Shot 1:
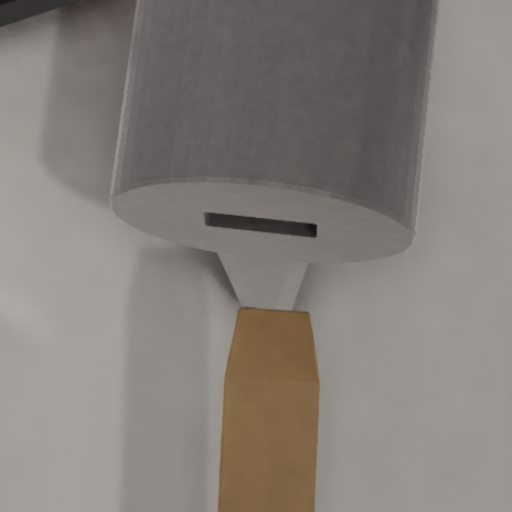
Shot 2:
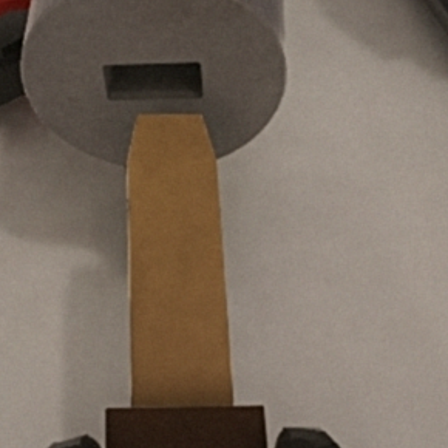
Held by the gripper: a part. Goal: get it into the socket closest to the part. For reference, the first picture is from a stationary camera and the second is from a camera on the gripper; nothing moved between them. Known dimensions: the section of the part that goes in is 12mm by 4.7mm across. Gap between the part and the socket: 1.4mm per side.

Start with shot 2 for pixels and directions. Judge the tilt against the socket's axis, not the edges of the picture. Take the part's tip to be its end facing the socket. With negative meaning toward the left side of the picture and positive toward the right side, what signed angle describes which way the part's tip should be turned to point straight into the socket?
+4.4°
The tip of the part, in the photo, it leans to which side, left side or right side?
left
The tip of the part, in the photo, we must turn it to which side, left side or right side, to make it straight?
right
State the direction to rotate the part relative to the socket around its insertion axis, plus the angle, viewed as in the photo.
counterclockwise, 6.3°
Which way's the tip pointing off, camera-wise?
Toward the camera.
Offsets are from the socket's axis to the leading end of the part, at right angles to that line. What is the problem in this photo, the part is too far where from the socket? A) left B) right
B
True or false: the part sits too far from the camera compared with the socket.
False
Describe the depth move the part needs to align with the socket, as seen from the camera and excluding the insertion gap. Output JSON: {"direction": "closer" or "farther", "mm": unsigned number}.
{"direction": "farther", "mm": 4.9}
